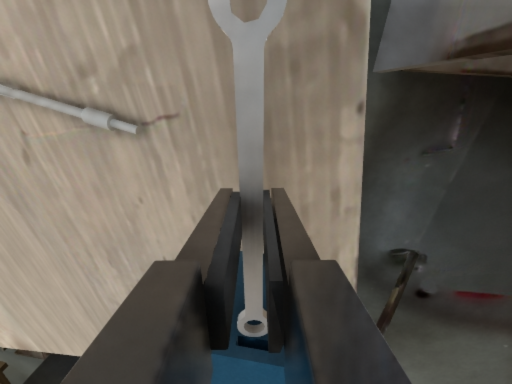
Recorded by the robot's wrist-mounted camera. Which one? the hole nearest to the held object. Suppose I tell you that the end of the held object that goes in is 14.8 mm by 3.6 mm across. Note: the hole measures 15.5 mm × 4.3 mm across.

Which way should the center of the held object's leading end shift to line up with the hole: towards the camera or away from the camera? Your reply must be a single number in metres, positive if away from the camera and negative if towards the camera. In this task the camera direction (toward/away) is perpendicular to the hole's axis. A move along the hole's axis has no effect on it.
-0.0028
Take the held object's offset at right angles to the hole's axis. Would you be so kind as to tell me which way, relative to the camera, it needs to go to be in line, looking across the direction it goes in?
Toward the camera
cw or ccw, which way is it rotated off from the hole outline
ccw
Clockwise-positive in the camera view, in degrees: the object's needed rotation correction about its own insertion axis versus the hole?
9.4°
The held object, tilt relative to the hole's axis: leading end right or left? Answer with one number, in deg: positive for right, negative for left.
1.1
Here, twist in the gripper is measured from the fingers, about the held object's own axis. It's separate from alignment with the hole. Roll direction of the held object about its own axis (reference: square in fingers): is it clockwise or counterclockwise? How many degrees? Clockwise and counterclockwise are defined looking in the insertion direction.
counterclockwise, 0.3°
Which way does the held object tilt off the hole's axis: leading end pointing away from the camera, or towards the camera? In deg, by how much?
away, 0.5°
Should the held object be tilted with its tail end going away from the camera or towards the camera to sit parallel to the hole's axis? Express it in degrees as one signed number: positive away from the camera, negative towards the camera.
0.5
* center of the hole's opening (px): x=253, y=343
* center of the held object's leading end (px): x=254, y=333
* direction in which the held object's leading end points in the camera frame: [0.01, 0.90, 0.44]
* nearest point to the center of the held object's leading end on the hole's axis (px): x=253, y=339
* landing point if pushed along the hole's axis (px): x=254, y=336
